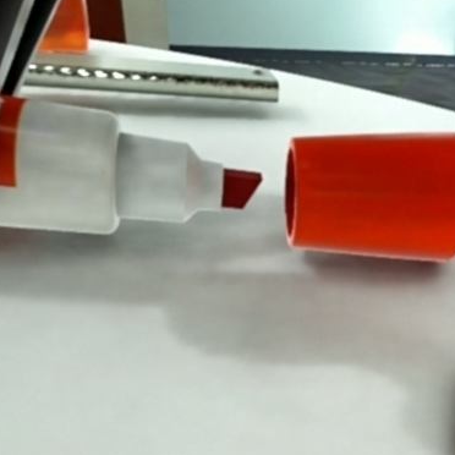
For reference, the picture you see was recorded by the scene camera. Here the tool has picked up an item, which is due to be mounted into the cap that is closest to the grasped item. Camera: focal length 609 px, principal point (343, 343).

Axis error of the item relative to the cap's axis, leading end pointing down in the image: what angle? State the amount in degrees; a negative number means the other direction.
4.7
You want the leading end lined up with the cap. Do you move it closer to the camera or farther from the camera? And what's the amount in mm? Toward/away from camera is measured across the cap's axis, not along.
Closer, 7.2 mm
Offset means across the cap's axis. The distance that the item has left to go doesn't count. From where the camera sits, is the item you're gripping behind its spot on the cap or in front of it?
Behind
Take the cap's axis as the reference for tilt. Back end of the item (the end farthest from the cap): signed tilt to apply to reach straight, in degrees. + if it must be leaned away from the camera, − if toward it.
2.7°
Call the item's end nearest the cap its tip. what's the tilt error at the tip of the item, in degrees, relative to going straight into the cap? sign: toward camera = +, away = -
-2.7°
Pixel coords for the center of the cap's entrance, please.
(290, 193)
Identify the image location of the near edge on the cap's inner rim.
(295, 193)
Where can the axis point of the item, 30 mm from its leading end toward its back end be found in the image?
(37, 159)
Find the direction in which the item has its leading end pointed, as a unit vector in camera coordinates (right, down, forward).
[0.96, 0.05, 0.27]
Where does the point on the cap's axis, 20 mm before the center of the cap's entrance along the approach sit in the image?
(137, 188)
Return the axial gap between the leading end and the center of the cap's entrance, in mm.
3.5 mm
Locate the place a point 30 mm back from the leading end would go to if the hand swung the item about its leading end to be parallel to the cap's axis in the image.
(41, 178)
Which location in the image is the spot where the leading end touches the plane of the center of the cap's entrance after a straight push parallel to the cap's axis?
(284, 186)
